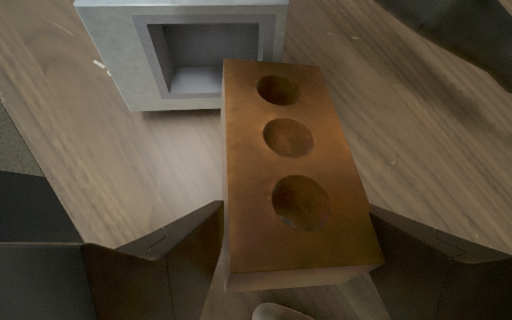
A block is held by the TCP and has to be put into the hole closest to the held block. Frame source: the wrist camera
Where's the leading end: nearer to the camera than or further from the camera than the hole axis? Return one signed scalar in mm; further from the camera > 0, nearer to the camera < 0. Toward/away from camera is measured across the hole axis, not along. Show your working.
Leading end at (266, 90), hole at (211, 62)
Gap along the axis ≈ 2.7 mm
Pushed straight in, it lands at (265, 87)
Its miss has a component of 27.9 px further from the camera
Scale that way ≈ 1.53 px/mm
Offset = 27.9 / 1.53 = 18.2 mm
So: 18.2
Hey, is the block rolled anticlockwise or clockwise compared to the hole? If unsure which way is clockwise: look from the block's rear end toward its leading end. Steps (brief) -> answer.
Across its leading end, its midline runs from (221, 88) to (308, 93)
Matched to the hole, that would run from (222, 92) to (309, 89)
So it's rolled about 7° clockwise
So: Clockwise
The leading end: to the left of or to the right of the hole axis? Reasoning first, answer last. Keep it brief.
Leading end at (266, 90), hole at (211, 62)
Gap along the axis ≈ 2.7 mm
Pushed straight in, it lands at (265, 87)
Its miss has a component of 52.5 px to the right
Scale that way ≈ 1.86 px/mm
Offset = 52.5 / 1.86 = 28.2 mm
So: Right
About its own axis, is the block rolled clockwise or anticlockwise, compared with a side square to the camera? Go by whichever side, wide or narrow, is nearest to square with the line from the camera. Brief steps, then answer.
Across its leading end, its midline runs from (221, 88) to (308, 93)
Square to the camera, that would run from (223, 98) to (310, 82)
So it's rolled about 18° clockwise
So: Clockwise
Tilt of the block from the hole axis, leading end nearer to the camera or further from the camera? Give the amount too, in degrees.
Further, 1°
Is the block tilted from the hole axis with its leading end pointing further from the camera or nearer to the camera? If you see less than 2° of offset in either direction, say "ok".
ok
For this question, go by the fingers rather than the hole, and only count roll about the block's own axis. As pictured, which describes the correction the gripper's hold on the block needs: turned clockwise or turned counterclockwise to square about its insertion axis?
It needs to be turned counterclockwise.
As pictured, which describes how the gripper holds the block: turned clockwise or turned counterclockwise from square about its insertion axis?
It's held turned clockwise from square.
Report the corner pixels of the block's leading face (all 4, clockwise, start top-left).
(223, 57), (319, 65), (299, 116), (220, 112)
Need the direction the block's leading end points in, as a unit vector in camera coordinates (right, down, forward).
[-0.09, -0.83, 0.56]
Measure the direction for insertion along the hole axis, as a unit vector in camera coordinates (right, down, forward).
[-0.08, -0.83, 0.55]
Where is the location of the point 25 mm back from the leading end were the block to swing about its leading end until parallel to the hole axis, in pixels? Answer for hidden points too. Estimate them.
(271, 124)
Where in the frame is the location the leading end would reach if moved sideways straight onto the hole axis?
(211, 65)
